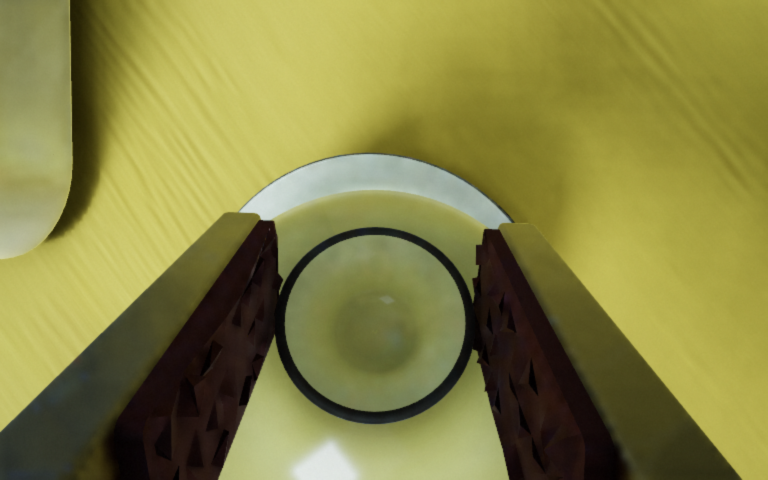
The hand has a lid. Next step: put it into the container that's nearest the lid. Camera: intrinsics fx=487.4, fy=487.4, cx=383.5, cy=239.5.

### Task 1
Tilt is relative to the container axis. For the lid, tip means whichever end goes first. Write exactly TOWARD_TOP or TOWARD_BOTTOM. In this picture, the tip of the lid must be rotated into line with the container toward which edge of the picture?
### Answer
TOWARD_TOP
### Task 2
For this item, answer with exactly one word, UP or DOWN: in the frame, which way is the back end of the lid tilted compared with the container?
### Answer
UP
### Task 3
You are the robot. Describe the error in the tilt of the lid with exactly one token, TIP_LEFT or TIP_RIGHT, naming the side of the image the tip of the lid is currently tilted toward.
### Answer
TIP_LEFT
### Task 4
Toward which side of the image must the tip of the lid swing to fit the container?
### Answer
Right
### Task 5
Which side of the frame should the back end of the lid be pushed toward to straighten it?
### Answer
Left
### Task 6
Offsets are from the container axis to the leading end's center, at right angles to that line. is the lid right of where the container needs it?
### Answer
yes
